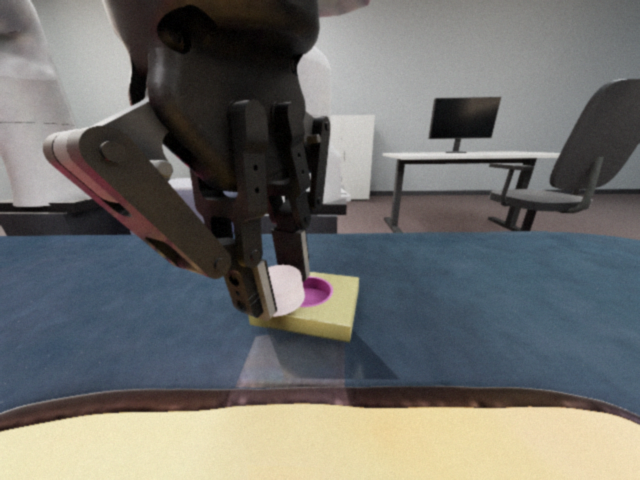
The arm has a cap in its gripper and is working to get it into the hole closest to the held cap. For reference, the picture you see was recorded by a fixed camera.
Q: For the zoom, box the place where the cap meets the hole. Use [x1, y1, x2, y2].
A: [200, 230, 370, 400]
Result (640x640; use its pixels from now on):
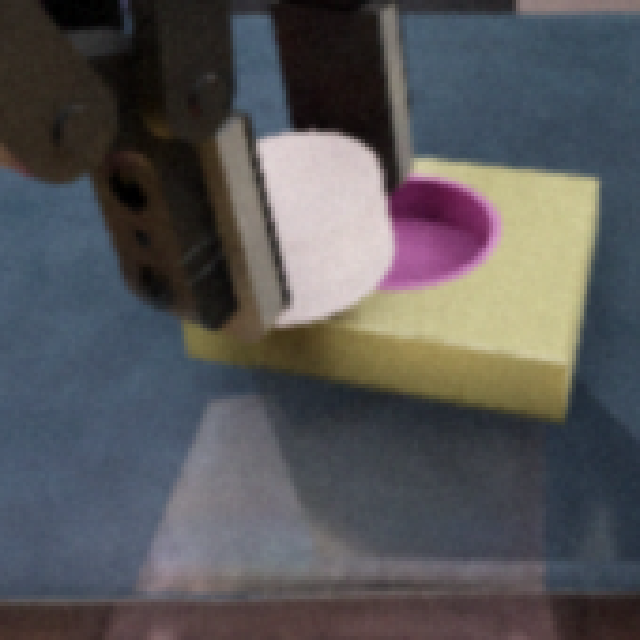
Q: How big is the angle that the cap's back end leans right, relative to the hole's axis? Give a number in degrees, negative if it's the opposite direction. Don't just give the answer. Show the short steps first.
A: Bottom at (303, 258)
10 mm back along its center line: (293, 212)
If it were straight, that would be at (299, 210)
The difference has a component of 5.5 px left
At about 5.95 px/mm, that's 5.5 / 5.95 = 0.9 mm
Its back end leans asin(0.9 / 10) = 5° that way, so its bottom points right
Answer: -5
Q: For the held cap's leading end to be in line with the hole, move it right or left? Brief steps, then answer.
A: Bottom at (303, 258), hole at (402, 226)
Gap along the axis ≈ 3.1 mm
Pushed straight in, it lands at (304, 273)
Its miss has a component of 100.0 px left
Scale that way ≈ 5.48 px/mm
Offset = 100.0 / 5.48 = 18.2 mm
Answer: right
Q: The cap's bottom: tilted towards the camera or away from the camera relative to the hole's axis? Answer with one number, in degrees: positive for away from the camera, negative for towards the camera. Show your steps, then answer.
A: Bottom at (303, 258)
10 mm back along its center line: (293, 212)
If it were straight, that would be at (299, 210)
The difference has a component of 1.8 px towards the camera
At about 3.26 px/mm, that's 1.8 / 3.26 = 0.6 mm
Its back end leans asin(0.6 / 10) = 3° that way, so its bottom points away from the camera
Answer: 3
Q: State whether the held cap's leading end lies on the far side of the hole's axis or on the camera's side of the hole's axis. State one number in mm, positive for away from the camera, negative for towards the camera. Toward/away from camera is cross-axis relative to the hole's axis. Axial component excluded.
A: -11.6
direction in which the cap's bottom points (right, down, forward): [0.10, 0.89, 0.44]
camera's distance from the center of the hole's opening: 17.2 cm
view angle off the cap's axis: 52°
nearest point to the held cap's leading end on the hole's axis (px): (401, 212)
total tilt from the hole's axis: 6°
